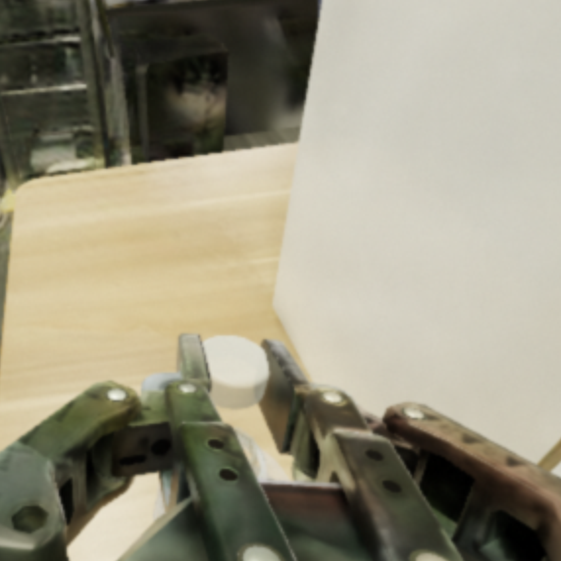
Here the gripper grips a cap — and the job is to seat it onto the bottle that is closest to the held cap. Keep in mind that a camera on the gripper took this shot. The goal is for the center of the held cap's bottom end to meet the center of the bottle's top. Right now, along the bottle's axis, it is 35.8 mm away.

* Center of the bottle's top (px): (231, 447)
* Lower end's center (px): (228, 381)
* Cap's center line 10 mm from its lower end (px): (233, 360)
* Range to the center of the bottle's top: 19.7 cm
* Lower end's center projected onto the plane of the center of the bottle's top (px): (222, 439)
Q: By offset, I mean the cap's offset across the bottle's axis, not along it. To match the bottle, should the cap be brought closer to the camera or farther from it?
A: Closer
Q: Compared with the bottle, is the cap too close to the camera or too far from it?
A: Too far
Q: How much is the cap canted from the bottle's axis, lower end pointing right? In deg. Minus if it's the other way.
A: -5.3
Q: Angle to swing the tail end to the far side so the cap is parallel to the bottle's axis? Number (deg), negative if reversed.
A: -6.0
